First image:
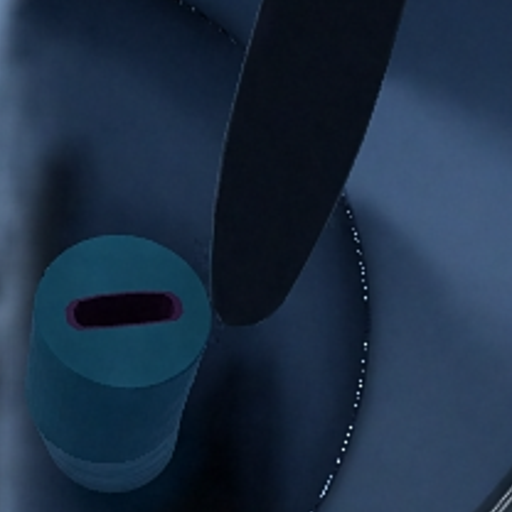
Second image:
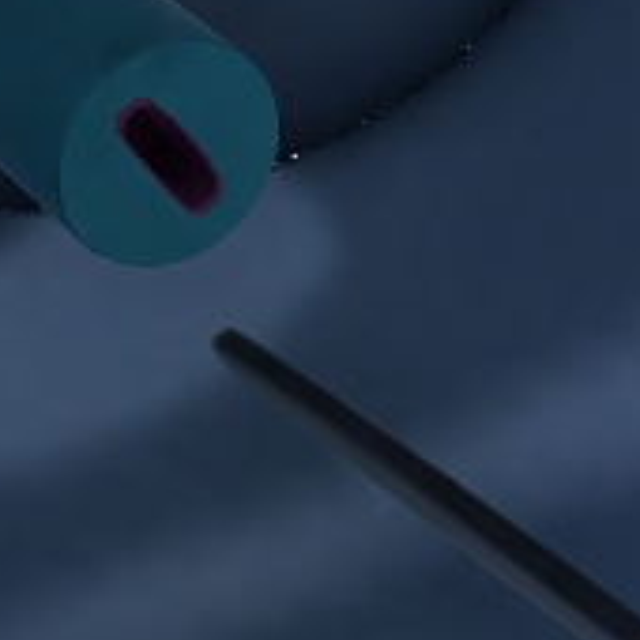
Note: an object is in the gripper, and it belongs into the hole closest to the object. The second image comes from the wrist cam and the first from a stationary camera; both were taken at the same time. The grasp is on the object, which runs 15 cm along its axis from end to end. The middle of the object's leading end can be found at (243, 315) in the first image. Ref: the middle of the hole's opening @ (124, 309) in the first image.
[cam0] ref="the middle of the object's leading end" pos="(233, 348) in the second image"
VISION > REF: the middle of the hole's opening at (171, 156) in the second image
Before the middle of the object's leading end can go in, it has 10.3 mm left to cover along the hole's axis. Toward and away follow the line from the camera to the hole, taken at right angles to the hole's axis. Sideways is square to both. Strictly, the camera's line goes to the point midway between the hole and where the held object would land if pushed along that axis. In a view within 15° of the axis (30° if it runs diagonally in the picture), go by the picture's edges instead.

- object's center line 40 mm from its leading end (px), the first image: (312, 66)
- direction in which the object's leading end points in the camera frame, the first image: [-0.19, 0.48, 0.86]
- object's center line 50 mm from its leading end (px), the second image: (603, 619)
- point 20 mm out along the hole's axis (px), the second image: (291, 256)
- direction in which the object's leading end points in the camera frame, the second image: [-0.59, -0.31, 0.74]
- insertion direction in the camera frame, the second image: [-0.56, -0.37, 0.74]
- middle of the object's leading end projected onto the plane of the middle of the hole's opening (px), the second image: (174, 294)
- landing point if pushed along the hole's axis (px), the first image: (226, 357)

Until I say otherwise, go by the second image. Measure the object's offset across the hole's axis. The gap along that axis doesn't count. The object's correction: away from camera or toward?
Toward the camera.

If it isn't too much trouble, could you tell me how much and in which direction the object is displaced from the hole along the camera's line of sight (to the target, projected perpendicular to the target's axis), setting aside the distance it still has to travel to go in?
10.0 mm away from the camera

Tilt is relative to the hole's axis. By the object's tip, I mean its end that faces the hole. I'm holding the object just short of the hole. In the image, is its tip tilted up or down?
Down

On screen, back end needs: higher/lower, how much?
Lower, 4°
